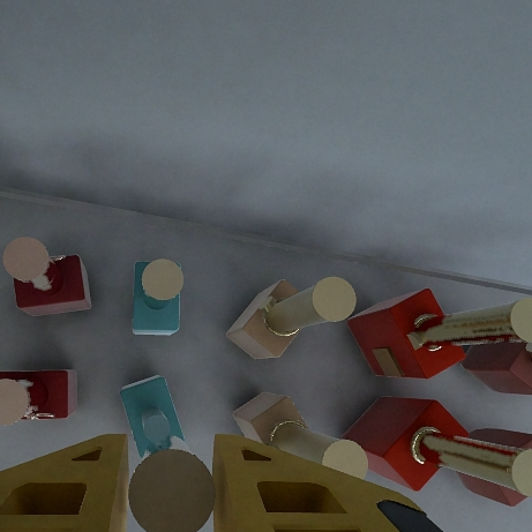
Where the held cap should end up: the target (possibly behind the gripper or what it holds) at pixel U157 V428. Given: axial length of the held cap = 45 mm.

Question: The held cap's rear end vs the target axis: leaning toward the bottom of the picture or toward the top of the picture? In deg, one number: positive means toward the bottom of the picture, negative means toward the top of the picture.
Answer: -4
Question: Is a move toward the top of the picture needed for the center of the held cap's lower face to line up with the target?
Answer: Yes
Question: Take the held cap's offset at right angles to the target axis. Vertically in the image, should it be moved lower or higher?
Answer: Higher
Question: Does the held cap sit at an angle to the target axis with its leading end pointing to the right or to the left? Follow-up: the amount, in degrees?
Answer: 3 degrees right
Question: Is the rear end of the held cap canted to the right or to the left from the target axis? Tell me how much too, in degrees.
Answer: 3 degrees left
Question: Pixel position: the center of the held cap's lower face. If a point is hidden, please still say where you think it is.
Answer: (167,458)
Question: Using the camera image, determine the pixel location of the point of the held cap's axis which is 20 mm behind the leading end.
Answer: (169,470)
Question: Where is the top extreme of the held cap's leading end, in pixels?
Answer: (167,434)
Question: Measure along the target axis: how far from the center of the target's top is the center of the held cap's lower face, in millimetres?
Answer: Can't tell exactly when looking along the axis: roughly 27 to 44 mm. A side view would settle it.
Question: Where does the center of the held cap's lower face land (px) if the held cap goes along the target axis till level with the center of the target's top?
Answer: (159,438)
